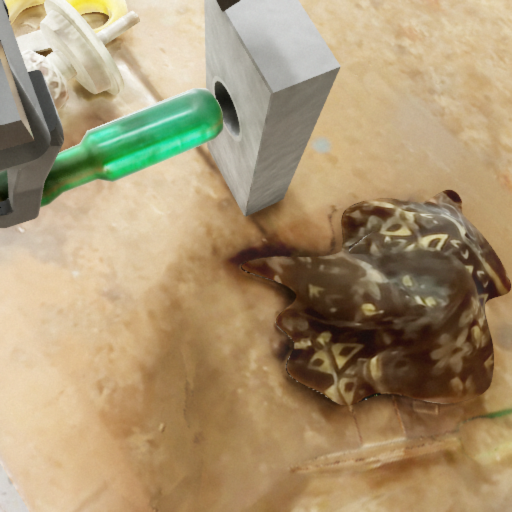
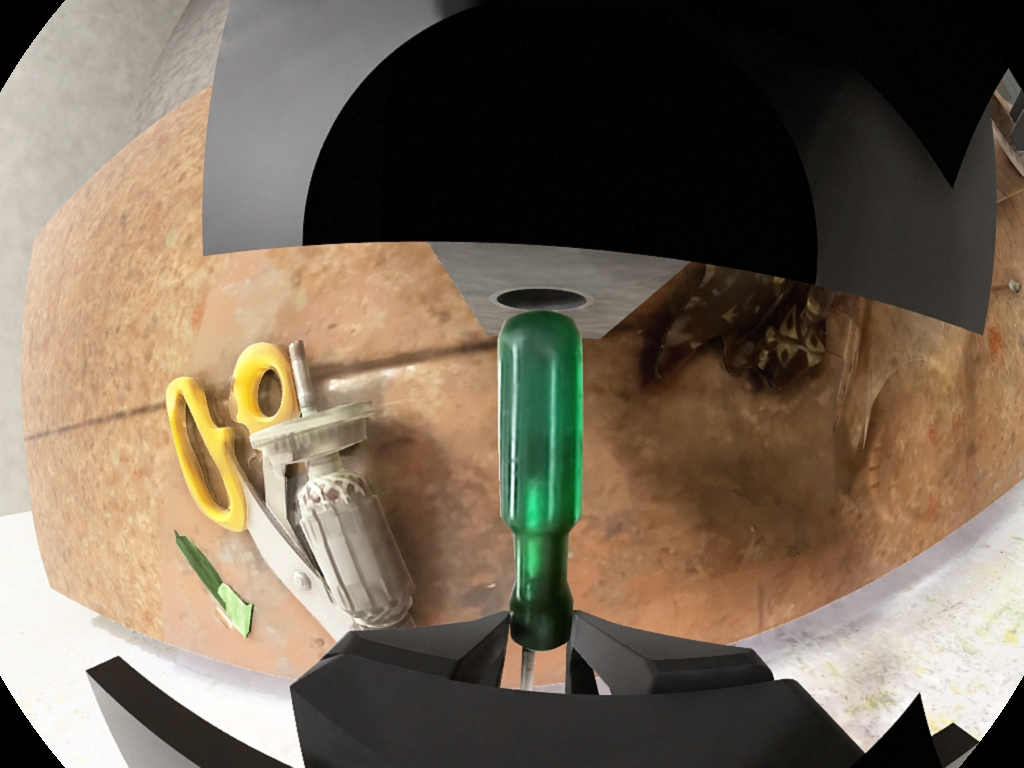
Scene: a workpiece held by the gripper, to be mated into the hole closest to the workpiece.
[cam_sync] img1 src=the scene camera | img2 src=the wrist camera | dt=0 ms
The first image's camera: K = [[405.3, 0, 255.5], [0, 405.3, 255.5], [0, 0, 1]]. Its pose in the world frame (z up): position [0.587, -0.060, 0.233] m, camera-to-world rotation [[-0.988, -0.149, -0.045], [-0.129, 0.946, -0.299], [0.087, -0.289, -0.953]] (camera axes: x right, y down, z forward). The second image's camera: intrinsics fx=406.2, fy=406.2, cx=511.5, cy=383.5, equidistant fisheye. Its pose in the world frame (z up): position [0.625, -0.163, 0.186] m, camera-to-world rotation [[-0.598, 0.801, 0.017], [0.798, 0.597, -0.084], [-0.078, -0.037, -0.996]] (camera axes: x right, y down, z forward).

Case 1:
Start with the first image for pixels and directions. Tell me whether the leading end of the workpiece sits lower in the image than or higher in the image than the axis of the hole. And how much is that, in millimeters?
2.0 mm higher

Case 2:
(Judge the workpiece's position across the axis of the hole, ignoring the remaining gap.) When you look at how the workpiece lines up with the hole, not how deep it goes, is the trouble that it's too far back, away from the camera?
No

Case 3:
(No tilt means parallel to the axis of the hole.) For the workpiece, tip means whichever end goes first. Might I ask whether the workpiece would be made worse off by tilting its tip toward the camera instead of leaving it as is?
No

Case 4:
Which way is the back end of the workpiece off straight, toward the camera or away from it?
Toward the camera, by 2°.
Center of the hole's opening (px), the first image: (226, 109)
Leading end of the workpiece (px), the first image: (218, 108)
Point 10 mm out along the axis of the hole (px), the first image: (207, 117)
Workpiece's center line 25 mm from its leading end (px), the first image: (169, 128)
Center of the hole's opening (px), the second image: (541, 300)
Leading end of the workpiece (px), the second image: (539, 311)
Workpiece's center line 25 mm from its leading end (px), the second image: (540, 400)
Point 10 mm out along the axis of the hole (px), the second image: (541, 334)
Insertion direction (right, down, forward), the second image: [0.03, -1.00, 0.03]
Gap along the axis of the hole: 4.0 mm
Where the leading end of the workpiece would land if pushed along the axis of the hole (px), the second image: (539, 298)
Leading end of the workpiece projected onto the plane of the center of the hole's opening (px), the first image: (226, 105)
